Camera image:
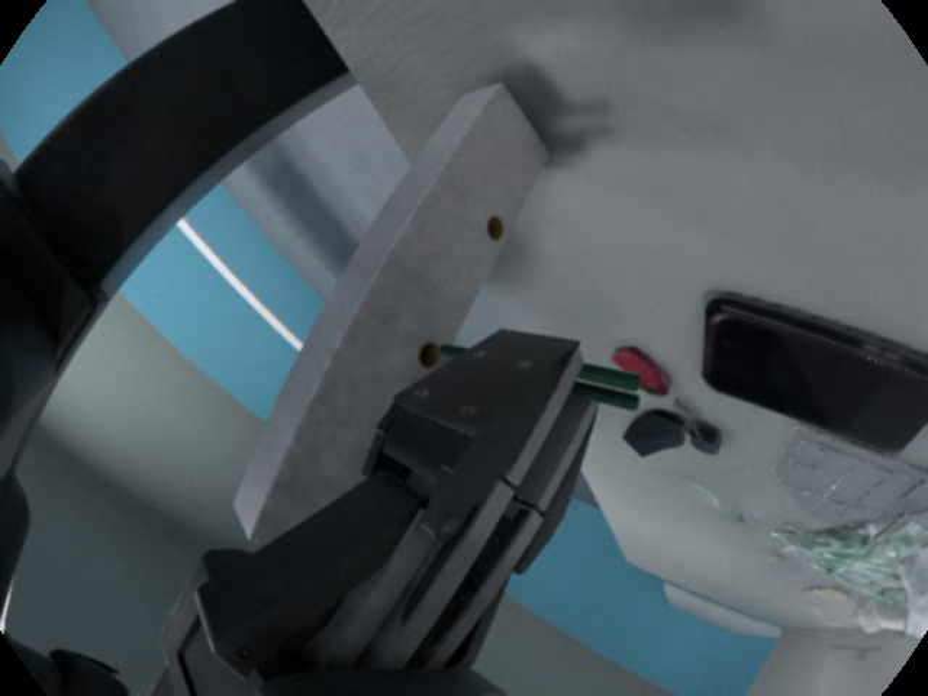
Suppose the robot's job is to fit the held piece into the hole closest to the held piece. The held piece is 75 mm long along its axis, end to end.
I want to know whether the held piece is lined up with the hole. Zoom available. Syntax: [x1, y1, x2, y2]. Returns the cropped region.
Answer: [360, 250, 510, 400]
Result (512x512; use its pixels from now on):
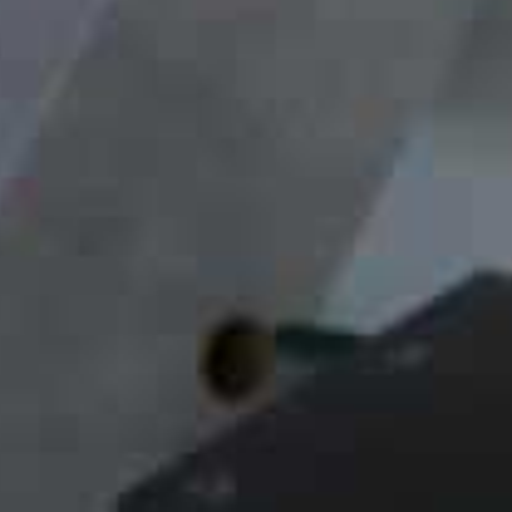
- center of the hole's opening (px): (236, 360)
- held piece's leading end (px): (282, 340)
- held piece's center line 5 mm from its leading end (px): (313, 347)
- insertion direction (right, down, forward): [-0.69, -0.22, 0.69]
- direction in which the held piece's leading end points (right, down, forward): [-0.70, -0.15, 0.70]
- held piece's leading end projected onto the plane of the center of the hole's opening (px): (249, 328)
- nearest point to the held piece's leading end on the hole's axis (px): (269, 372)
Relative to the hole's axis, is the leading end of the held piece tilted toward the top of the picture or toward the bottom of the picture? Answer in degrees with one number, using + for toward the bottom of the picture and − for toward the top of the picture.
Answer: +4
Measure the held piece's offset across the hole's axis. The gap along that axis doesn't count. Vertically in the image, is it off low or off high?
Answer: High
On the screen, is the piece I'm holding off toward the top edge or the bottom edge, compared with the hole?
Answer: top
